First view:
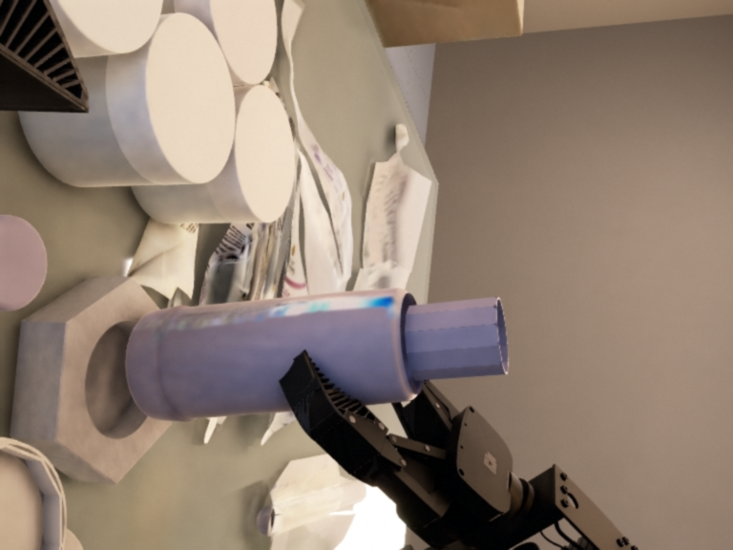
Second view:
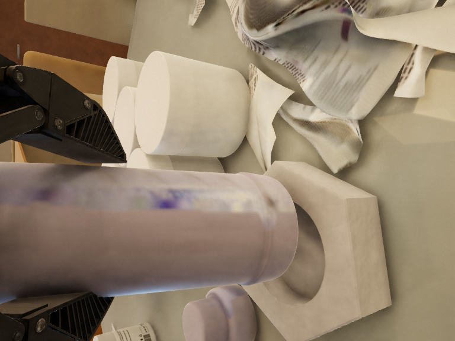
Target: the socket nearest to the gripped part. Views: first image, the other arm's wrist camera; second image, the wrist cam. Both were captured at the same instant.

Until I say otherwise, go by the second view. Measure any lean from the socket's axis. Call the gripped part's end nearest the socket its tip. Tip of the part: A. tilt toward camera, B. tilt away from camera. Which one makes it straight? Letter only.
B
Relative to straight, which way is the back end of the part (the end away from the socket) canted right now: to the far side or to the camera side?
Far side
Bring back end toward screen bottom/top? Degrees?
Toward screen bottom, 5°
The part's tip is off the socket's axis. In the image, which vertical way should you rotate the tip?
Up
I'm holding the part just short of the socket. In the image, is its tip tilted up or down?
Down
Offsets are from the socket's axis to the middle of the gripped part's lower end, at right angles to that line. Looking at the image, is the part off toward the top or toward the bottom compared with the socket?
It's off toward the top of the image.
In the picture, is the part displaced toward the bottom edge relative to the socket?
No
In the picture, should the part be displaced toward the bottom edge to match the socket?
Yes
